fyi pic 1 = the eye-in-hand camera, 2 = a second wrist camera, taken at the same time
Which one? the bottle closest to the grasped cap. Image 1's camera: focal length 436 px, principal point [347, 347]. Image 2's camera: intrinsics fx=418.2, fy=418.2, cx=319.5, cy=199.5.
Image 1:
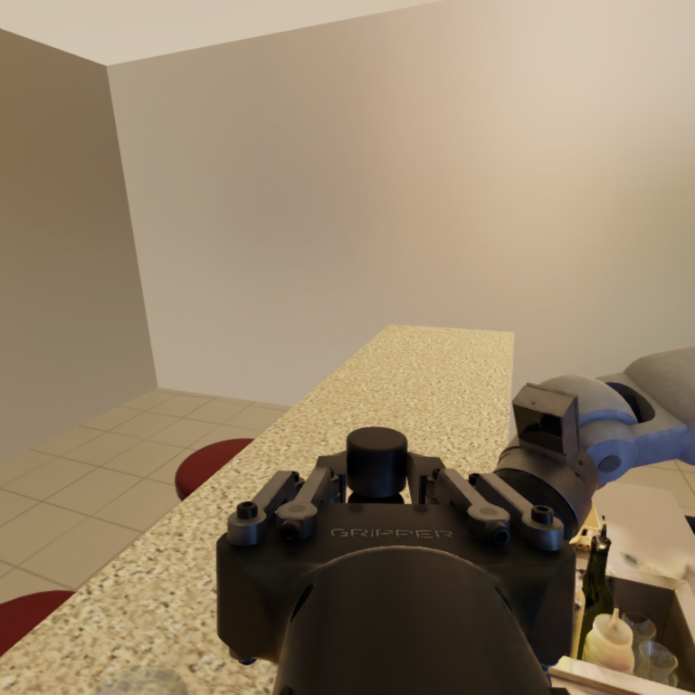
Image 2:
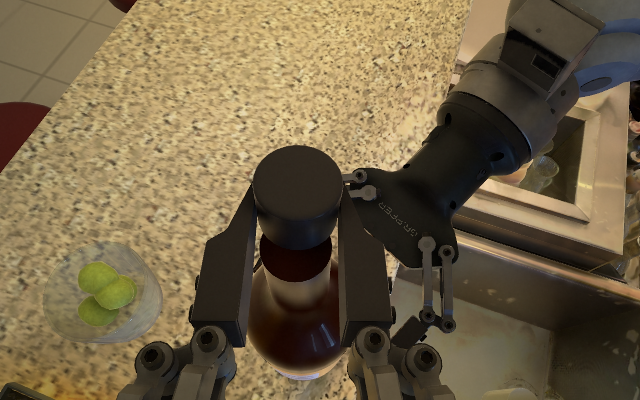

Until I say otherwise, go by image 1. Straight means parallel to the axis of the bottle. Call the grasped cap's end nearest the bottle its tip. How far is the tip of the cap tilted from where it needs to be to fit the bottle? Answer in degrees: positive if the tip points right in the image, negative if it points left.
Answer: -2°

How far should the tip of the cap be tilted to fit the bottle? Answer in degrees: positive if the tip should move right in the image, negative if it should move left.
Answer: +2°

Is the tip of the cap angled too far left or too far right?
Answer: Too far left

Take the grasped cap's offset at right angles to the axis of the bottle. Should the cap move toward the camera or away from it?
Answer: toward

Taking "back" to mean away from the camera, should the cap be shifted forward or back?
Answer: forward

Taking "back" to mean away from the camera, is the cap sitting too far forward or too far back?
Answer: too far back

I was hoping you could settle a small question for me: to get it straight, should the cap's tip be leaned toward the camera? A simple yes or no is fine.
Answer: No
